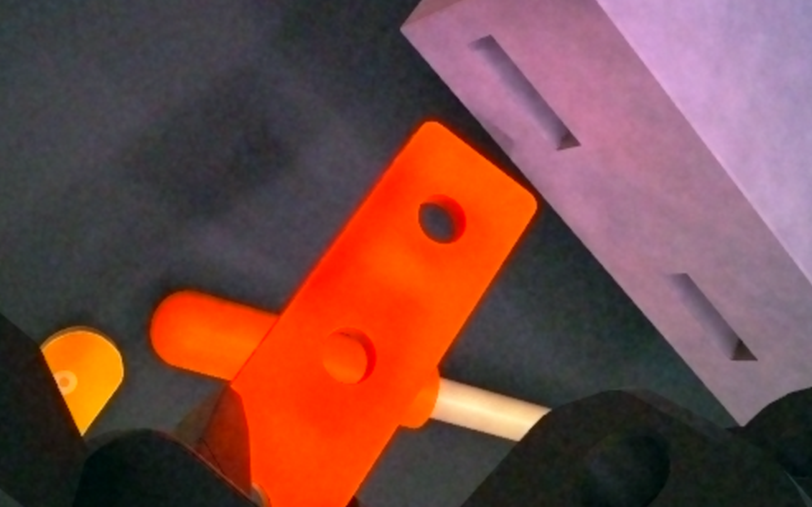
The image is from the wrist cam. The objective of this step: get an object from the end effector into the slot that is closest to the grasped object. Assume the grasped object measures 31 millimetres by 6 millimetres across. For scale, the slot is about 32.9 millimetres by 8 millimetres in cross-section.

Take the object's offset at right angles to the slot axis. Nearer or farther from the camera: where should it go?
nearer

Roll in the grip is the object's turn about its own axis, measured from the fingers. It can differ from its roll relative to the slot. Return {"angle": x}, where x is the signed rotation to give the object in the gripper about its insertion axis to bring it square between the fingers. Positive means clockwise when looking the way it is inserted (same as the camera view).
{"angle": 17.5}

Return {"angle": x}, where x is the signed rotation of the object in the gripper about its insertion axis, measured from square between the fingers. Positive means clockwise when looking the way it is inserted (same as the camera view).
{"angle": -17.5}

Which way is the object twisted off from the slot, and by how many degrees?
Counterclockwise, 18.4°

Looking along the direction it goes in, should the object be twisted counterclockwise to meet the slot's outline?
No.

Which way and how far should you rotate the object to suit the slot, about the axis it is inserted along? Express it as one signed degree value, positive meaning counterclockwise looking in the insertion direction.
-18.4°
